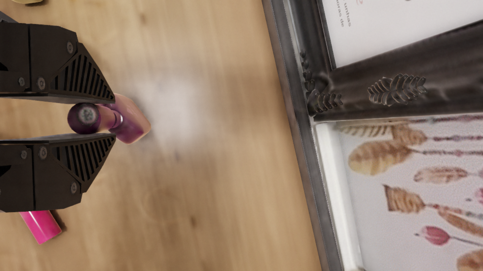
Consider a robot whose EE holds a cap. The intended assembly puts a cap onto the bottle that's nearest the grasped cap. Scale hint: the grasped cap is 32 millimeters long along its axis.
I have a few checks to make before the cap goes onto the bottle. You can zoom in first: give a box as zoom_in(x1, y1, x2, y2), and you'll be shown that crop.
zoom_in(40, 70, 140, 170)
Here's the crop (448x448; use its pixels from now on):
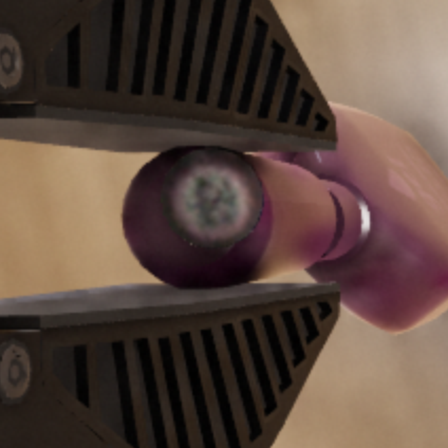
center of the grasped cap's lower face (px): (281, 218)
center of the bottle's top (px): (302, 221)
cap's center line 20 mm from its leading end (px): (227, 218)
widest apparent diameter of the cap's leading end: 115 px
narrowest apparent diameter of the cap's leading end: 111 px
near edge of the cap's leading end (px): (338, 216)
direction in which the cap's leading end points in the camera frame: [-0.05, -0.04, 1.00]
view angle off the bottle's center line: 18°
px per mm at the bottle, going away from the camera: 7.3
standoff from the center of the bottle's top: 3 mm
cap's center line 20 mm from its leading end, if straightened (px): (226, 221)
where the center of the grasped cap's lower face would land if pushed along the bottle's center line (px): (288, 218)
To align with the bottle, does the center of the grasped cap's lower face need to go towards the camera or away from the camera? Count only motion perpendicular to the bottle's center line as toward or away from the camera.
towards
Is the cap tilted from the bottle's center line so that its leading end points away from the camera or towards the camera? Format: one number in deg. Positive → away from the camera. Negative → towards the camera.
1
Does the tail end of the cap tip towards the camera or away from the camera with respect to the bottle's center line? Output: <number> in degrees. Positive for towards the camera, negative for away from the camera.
1
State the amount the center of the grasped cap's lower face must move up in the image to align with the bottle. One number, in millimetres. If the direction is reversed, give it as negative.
0
